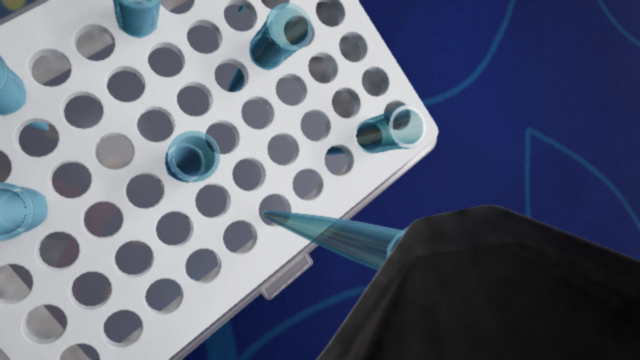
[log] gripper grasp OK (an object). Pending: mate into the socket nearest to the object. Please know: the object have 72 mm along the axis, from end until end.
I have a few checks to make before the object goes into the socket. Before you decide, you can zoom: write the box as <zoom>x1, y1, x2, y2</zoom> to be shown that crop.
<zoom>210, 160, 340, 290</zoom>
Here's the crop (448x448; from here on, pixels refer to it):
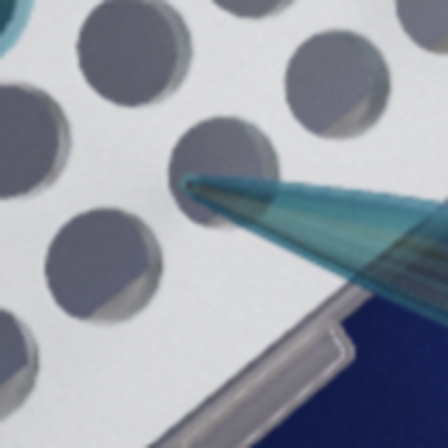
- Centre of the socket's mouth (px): (223, 173)
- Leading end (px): (189, 184)
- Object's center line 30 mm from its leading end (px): (416, 252)
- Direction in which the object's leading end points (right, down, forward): [-0.50, -0.06, 0.86]

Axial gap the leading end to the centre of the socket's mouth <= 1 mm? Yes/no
Yes
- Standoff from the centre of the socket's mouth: 0 mm
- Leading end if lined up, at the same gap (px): (224, 173)
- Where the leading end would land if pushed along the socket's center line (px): (188, 184)

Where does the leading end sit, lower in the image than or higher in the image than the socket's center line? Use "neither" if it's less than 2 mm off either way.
neither

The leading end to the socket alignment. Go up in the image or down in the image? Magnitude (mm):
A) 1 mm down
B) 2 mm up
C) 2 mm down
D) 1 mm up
D

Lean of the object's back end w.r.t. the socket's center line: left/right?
Right

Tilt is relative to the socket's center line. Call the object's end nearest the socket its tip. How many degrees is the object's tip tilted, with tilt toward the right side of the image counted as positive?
-10°

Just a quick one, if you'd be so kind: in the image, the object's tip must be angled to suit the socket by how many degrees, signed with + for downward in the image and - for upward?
+6°

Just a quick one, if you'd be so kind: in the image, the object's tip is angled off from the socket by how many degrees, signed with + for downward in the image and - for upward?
-6°
